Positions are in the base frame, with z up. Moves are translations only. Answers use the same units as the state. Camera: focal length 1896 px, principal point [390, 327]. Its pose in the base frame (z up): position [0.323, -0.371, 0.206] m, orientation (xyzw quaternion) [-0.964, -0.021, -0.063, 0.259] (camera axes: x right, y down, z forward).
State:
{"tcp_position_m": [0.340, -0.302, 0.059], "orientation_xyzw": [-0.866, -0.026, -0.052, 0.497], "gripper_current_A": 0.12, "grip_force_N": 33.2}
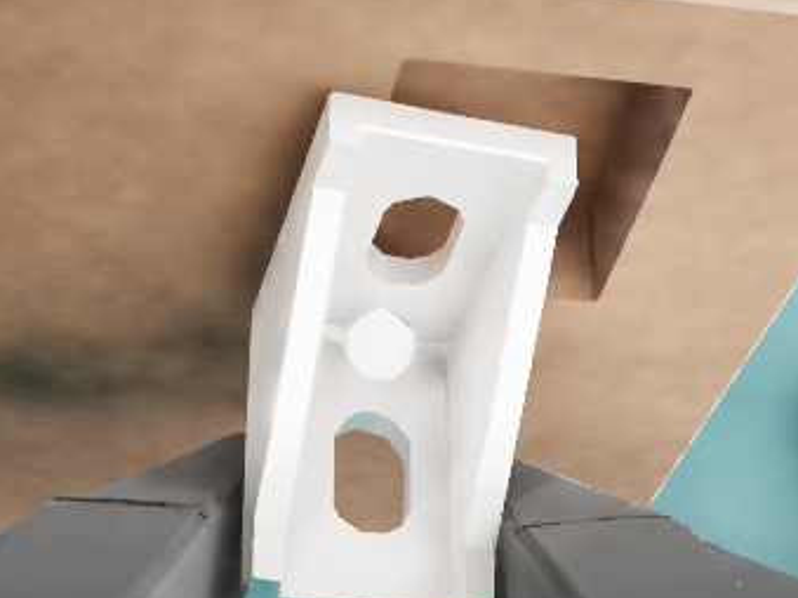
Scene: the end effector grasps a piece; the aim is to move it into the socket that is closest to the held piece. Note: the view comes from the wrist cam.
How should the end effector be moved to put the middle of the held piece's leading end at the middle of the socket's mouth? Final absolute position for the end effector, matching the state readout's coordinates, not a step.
[0.348, -0.299, 0.061]
